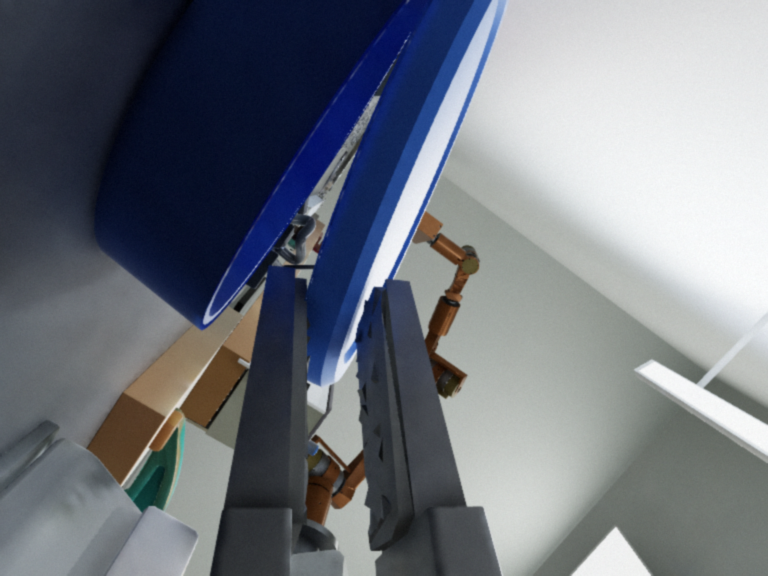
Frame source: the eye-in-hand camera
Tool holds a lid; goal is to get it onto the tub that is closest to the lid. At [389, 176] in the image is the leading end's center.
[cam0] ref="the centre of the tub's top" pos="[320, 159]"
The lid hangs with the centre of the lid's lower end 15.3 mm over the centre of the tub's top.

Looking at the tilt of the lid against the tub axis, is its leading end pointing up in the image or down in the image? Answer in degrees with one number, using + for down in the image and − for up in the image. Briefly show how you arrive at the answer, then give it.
Leading end at [389, 176]
10 mm back along its center line: [429, 194]
If it were straight, that would be at [424, 201]
The difference has a component of 8.8 px up in the image
At about 4.36 px/mm, that's 8.8 / 4.36 = 2.0 mm
Its tail end leans asin(2.0 / 10) = 12° that way, so its leading end points down in the image
Final answer: 12
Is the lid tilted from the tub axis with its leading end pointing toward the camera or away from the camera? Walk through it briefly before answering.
If it were straight, the lid would be seen about 94° from end-on
It's seen about 83° from end-on
Its tail end leans 94 - 83 = 11° toward the camera, so its leading end points away from the camera
Final answer: away
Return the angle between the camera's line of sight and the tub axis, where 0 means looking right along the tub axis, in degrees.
86 deg
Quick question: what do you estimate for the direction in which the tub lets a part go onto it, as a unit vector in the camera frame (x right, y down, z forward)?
[-0.81, -0.55, -0.18]
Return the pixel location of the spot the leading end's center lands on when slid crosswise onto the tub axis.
[374, 198]
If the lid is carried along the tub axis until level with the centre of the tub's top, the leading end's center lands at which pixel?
[335, 136]
